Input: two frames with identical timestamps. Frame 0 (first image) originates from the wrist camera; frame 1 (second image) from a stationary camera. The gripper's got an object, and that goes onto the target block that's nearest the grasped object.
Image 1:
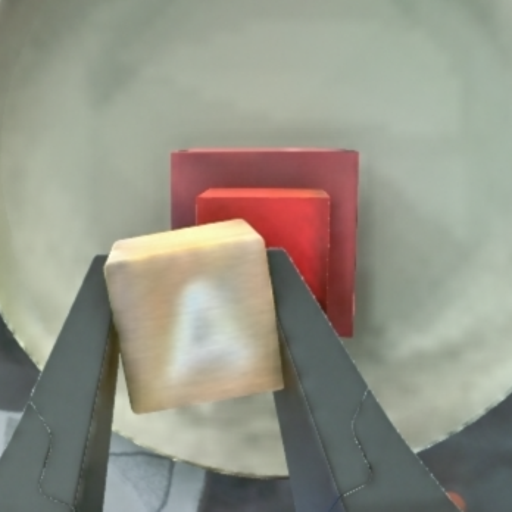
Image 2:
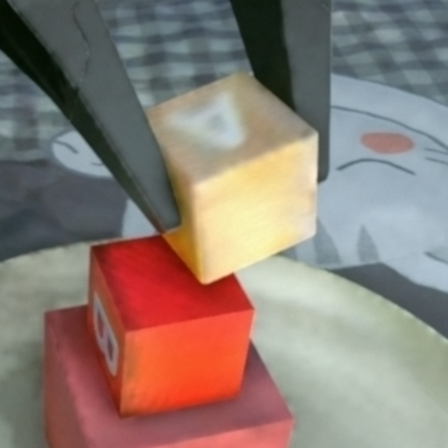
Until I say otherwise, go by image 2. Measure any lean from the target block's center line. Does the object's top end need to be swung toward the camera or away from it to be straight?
The top end needs to be swung away from the camera.
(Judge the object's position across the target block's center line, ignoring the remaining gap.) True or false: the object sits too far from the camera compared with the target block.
True
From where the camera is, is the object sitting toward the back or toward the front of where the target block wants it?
back
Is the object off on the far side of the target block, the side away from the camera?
Yes
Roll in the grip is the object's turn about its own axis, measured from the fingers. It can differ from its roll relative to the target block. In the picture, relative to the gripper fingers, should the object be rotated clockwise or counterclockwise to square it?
It should be rotated clockwise.
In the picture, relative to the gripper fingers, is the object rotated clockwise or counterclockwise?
It's rotated counterclockwise.
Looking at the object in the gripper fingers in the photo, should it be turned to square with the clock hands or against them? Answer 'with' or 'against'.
with
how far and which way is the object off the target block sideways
12 mm right
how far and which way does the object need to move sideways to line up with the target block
12 mm left
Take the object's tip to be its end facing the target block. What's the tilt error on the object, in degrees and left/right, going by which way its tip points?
9° right
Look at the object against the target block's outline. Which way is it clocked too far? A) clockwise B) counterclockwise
B
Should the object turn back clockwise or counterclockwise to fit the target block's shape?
clockwise
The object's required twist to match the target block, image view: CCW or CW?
CW
